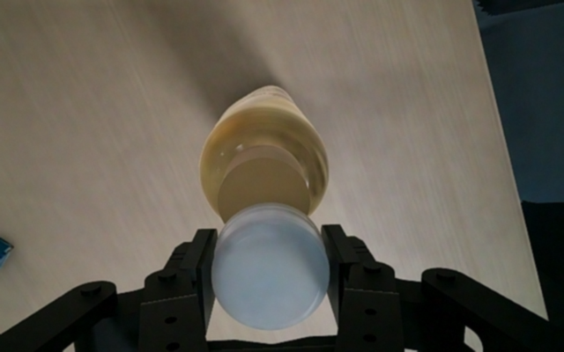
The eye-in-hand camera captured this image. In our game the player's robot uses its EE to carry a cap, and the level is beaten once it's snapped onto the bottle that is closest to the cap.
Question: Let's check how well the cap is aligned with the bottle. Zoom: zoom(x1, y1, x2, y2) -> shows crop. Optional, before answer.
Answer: zoom(170, 40, 430, 300)
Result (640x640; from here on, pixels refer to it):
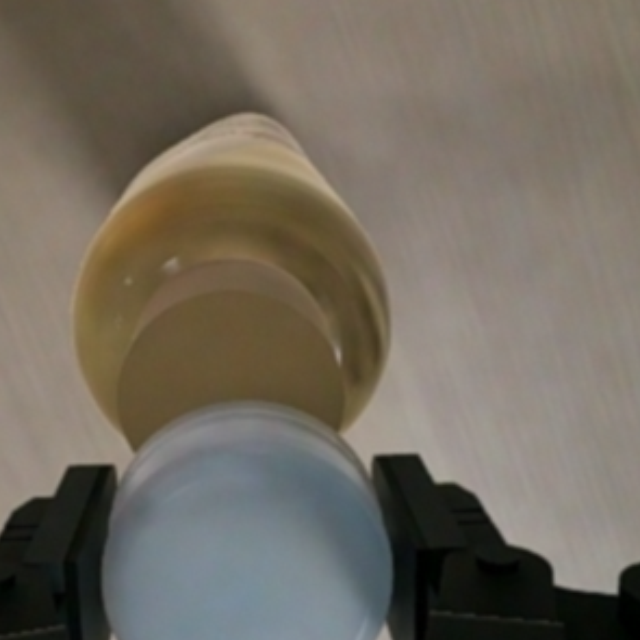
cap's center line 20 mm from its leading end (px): (248, 586)
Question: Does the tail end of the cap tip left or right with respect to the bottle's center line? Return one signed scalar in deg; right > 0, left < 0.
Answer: 1
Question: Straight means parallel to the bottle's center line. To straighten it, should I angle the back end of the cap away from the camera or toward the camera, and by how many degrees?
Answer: Away from the camera, 5 degrees
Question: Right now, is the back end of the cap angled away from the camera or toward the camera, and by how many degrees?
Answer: Toward the camera, 5 degrees
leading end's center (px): (245, 529)
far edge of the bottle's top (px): (231, 505)
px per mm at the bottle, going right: 6.5
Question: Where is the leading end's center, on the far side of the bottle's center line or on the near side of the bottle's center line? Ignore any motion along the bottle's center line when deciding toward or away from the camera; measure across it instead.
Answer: far side
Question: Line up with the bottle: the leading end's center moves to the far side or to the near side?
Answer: near side
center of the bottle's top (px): (231, 400)
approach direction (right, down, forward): [-0.04, -0.27, 0.96]
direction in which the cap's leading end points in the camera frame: [-0.05, -0.19, 0.98]
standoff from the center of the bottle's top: 7 mm
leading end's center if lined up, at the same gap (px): (230, 416)
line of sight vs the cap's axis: 22 deg
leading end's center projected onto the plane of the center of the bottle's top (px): (245, 509)
